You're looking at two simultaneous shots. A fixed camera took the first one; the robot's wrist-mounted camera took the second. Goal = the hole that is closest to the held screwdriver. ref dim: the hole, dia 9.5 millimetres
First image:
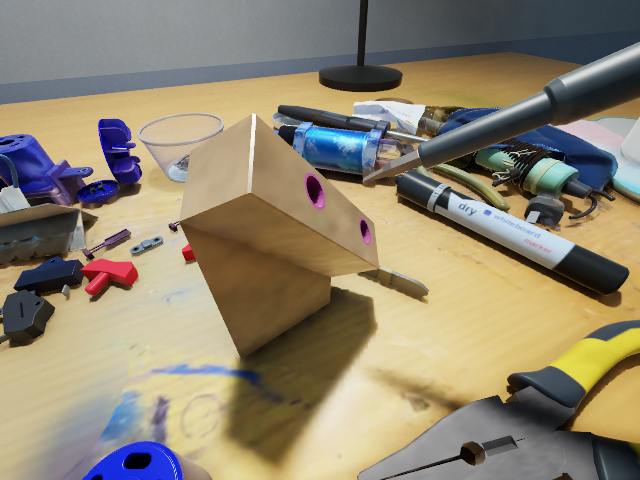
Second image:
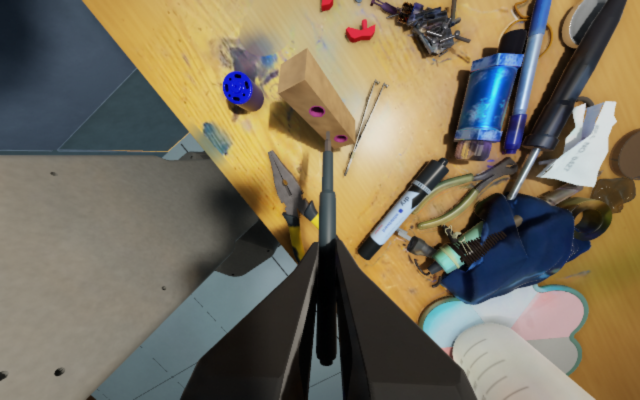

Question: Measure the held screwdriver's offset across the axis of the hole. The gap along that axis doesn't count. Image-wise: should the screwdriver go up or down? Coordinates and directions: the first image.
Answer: Up

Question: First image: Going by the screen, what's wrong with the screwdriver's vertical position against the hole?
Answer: It's low

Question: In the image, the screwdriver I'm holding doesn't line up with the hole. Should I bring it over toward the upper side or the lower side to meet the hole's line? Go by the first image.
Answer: upper

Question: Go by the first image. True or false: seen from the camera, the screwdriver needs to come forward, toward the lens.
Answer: True

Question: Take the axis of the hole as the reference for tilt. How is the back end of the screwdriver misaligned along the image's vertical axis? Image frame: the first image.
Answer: Tilted up

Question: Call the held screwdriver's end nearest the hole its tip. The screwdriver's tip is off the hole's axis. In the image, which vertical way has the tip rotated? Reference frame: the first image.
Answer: Down

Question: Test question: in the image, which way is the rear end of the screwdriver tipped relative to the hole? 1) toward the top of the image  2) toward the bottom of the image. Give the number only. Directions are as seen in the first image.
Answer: 1
